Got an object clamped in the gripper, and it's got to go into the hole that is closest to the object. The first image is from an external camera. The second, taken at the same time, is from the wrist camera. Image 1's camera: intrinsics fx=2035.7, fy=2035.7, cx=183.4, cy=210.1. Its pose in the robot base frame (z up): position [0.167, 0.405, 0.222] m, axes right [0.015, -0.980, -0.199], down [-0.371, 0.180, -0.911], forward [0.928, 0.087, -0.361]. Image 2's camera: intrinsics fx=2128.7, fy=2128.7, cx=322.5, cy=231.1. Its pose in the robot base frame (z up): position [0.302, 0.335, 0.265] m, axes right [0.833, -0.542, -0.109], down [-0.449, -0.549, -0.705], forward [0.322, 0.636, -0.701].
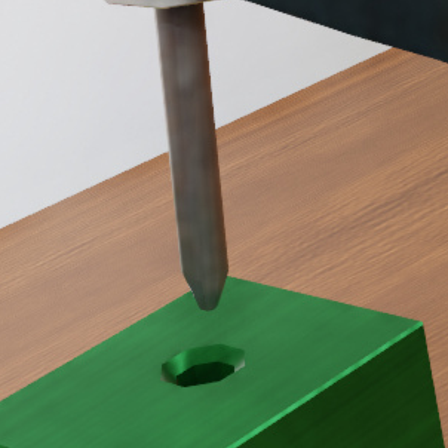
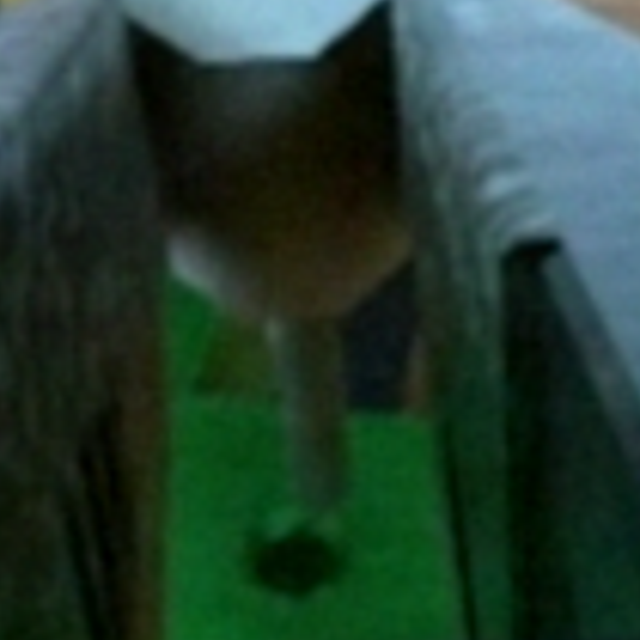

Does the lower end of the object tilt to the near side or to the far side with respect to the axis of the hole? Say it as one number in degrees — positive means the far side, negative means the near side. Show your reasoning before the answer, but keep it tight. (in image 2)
Lower end at (327, 512)
30 mm back along its center line: (293, 249)
If it were straight, that would be at (275, 213)
The difference has a component of 36.5 px to the near side
At about 11.46 px/mm, that's 36.5 / 11.46 = 3.2 mm
Its top leans asin(3.2 / 30) = 6° that way, so its lower end points to the far side
Answer: 6
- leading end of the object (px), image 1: (208, 308)
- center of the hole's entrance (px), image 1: (202, 365)
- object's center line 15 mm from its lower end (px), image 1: (193, 161)
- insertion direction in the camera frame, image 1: [0.20, 0.91, 0.36]
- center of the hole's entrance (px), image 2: (294, 554)
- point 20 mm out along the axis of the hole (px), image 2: (259, 374)
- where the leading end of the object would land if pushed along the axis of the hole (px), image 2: (334, 550)
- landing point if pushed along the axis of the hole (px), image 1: (217, 350)
